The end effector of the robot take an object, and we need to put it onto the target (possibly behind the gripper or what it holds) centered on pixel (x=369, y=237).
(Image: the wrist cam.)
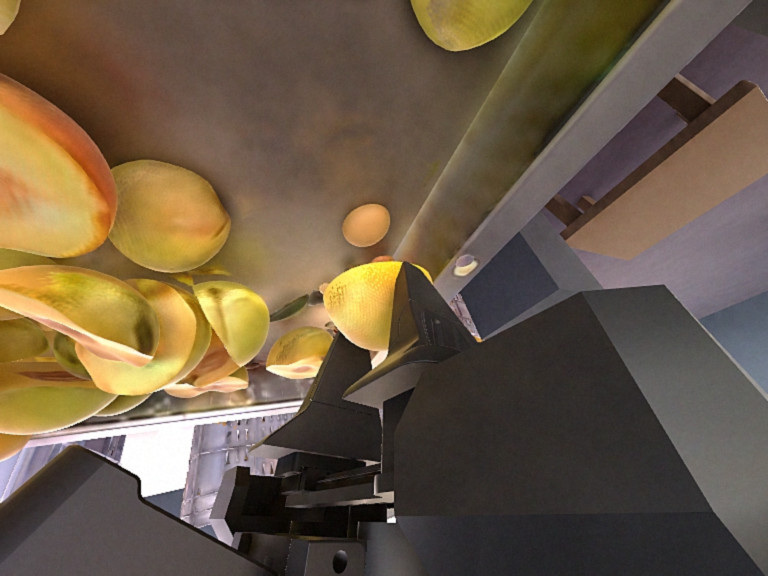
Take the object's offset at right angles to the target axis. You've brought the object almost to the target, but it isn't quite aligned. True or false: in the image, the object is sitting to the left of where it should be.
True
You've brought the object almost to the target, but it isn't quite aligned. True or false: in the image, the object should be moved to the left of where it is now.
False
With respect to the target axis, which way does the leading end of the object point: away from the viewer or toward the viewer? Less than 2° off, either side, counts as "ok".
toward
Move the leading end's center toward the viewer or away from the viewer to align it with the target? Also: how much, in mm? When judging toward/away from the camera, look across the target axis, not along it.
away, 1 mm
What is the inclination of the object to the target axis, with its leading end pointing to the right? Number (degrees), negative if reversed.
-0.5
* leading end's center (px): [380, 292]
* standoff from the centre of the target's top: 42 mm
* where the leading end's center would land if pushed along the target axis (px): [365, 237]
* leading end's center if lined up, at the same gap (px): [384, 292]
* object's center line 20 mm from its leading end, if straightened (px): [389, 325]
